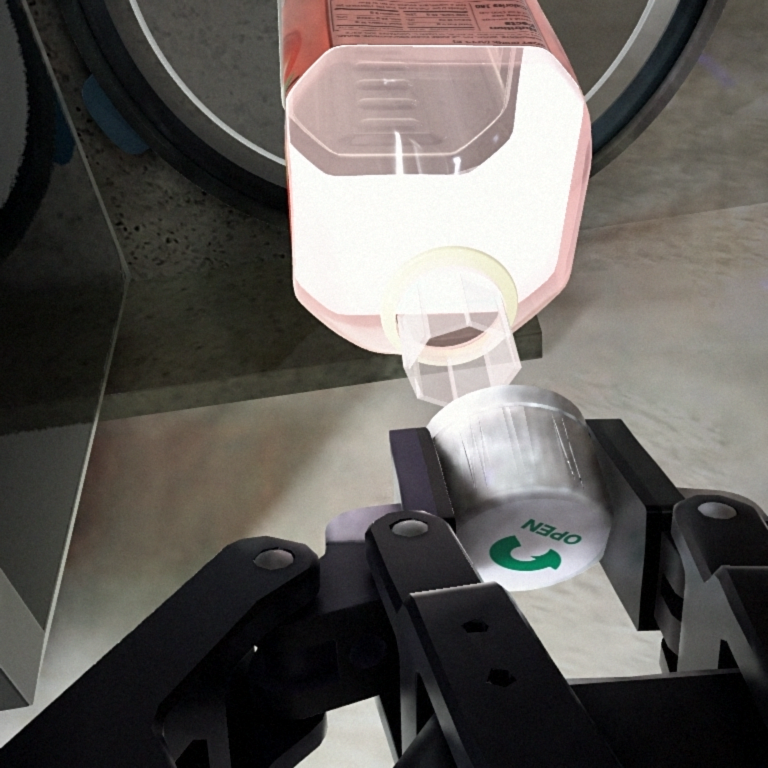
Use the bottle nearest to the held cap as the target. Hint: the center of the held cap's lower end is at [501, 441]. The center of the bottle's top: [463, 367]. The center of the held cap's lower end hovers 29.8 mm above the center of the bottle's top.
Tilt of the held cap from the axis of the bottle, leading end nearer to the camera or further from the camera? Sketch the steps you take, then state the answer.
If it were straight, the held cap would be seen about 47° from end-on
It's seen about 50° from end-on
Its back end leans 50 - 47 = 3° further from the camera, so its leading end points nearer to the camera
Final answer: Nearer
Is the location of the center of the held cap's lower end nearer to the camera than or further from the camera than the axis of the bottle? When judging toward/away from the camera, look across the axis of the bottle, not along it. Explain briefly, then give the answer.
Leading end at [501, 441], bottle at [463, 367]
Gap along the axis ≈ 29.8 mm
Pushed straight on, it lands at [478, 339]
Its miss has a component of 24.3 px nearer to the camera
Scale that way ≈ 3.57 px/mm
Offset = 24.3 / 3.57 = 6.8 mm
Final answer: Nearer
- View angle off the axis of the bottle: 42°
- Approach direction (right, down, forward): [-0.07, -0.67, 0.74]
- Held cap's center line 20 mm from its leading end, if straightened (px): [520, 526]
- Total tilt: 4°
